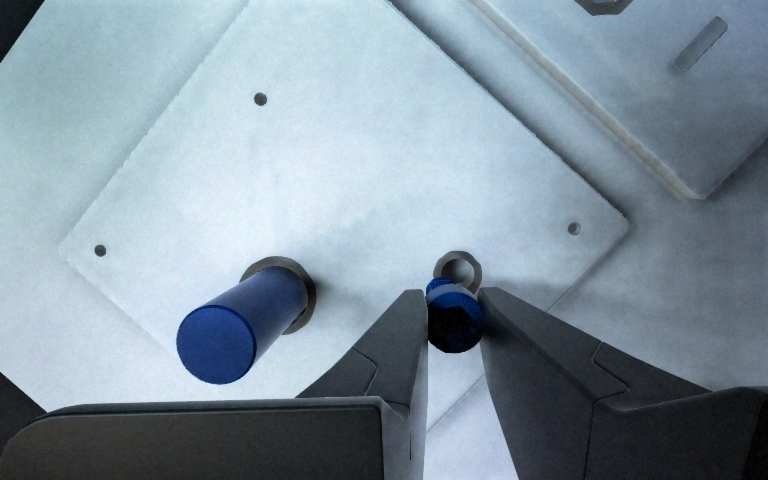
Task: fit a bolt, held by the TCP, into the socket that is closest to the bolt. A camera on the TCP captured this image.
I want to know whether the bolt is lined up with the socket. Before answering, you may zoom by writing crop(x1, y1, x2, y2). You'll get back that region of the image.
crop(370, 180, 500, 310)
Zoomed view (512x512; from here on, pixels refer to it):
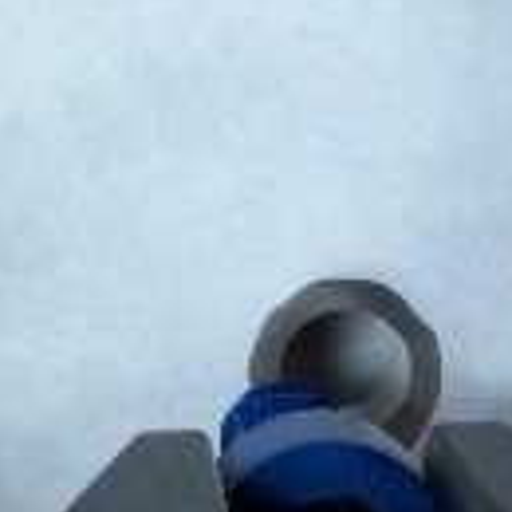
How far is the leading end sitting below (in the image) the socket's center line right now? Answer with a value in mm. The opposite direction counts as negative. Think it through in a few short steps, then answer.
Leading end at (281, 440), socket at (345, 374)
Gap along the axis ≈ 3.9 mm
Pushed straight in, it lands at (279, 427)
Its miss has a component of 54.5 px down in the image
Scale that way ≈ 14.67 px/mm
Offset = 54.5 / 14.67 = 3.7 mm
=> 3.7
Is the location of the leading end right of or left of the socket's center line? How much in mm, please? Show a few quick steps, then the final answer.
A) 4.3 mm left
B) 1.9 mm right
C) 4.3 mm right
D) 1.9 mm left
Leading end at (281, 440), socket at (345, 374)
Gap along the axis ≈ 3.9 mm
Pushed straight in, it lands at (279, 427)
Its miss has a component of 65.0 px left
Scale that way ≈ 15.06 px/mm
Offset = 65.0 / 15.06 = 4.3 mm
=> A
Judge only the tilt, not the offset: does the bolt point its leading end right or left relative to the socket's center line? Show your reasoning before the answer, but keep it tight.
Leading end at (281, 440)
10 mm back along its center line: (297, 477)
If it were straight, that would be at (287, 478)
The difference has a component of 9.5 px right
At about 16.71 px/mm, that's 9.5 / 16.71 = 0.6 mm
Its rear end leans asin(0.6 / 10) = 3° that way, so its leading end points left
=> Left
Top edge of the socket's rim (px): (346, 308)
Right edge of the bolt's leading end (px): (346, 441)
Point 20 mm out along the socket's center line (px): (369, 443)
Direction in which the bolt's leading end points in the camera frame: [0.02, -0.12, 0.99]
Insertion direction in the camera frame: [0.08, -0.13, 0.99]
